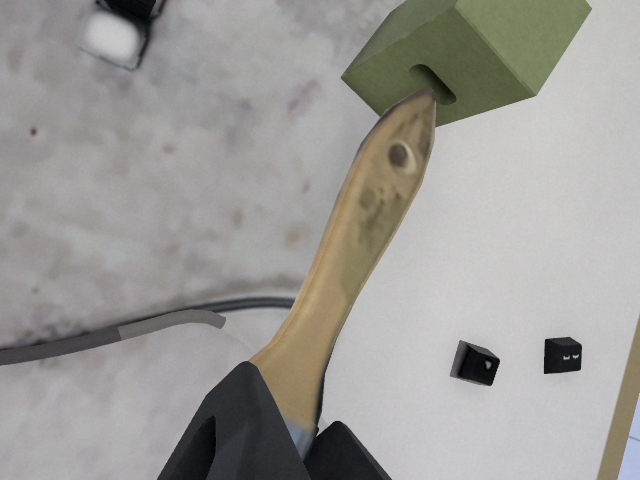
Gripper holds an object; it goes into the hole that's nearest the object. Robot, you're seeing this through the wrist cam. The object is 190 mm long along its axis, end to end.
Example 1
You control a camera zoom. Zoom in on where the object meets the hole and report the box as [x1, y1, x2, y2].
[320, 40, 500, 220]
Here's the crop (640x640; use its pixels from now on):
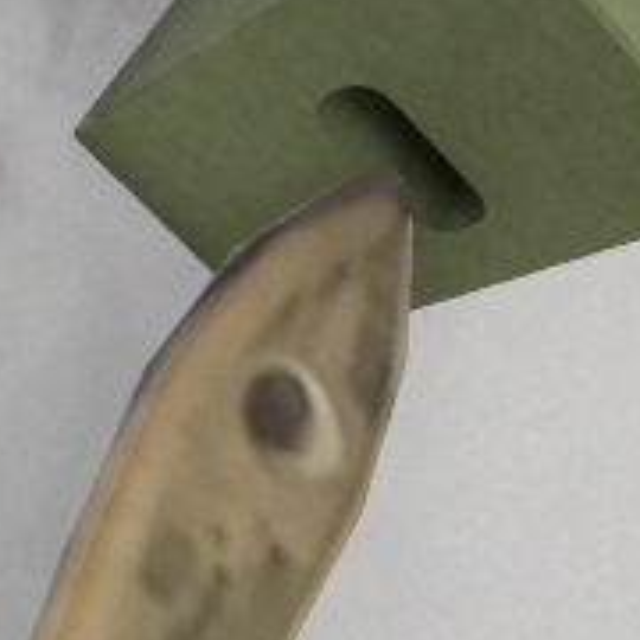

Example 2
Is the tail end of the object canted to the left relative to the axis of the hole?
No

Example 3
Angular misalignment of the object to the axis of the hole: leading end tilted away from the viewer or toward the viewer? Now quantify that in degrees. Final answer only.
Away, 15 degrees

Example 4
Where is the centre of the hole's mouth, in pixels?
(399,160)

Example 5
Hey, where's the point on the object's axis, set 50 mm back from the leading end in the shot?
(193,583)

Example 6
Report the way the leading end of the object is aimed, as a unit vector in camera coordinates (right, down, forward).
[0.40, -0.78, 0.47]

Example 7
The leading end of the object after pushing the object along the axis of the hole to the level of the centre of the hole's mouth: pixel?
(400,157)

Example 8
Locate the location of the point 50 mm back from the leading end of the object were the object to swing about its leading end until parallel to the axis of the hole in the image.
(88,596)
